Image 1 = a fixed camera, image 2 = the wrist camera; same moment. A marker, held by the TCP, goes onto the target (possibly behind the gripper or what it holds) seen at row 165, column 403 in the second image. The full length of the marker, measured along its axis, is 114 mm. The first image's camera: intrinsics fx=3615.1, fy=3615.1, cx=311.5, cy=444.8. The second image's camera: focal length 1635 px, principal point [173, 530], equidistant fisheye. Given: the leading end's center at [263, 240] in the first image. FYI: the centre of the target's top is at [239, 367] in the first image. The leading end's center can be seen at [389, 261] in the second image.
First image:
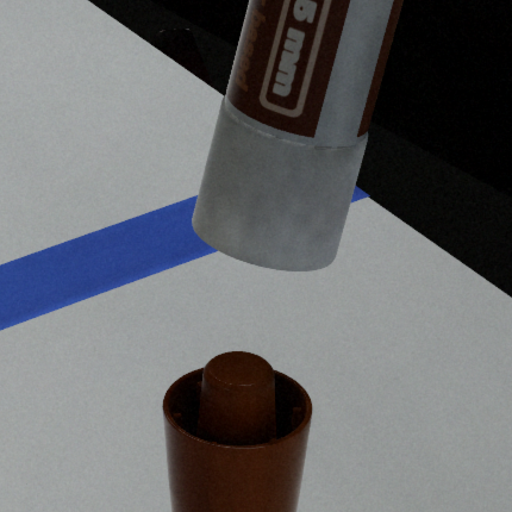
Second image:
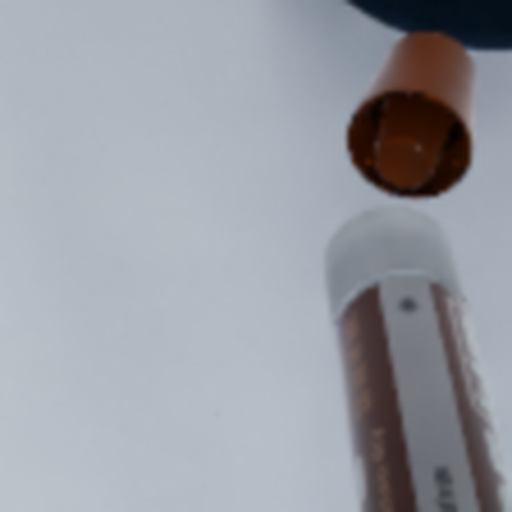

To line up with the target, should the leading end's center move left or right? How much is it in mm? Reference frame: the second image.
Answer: Left, 2 mm
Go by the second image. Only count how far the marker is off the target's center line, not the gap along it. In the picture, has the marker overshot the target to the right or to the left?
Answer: It has overshot to the right.
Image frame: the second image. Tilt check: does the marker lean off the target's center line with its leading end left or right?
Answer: Left
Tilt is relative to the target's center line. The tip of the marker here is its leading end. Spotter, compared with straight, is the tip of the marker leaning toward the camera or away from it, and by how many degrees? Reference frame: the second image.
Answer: Away from the camera, 6°
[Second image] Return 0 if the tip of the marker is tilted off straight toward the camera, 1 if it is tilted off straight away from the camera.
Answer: 1
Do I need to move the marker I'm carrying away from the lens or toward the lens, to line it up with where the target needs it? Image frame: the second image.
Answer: I need to move it toward the lens.
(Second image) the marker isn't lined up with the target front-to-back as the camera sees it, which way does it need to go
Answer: forward, toward the camera
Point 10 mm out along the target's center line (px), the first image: [241, 300]
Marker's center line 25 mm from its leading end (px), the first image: [313, 47]
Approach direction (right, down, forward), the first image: [-0.04, 0.81, 0.58]
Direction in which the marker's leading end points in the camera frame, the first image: [-0.24, 0.88, 0.41]
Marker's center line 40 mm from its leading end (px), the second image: [425, 450]
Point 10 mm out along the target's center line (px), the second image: [392, 203]
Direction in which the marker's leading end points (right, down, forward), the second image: [0.00, -0.67, 0.74]
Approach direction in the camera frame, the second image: [0.26, -0.69, 0.68]
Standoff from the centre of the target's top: 20 mm
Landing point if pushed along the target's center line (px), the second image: [410, 183]
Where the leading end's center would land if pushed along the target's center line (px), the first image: [258, 377]
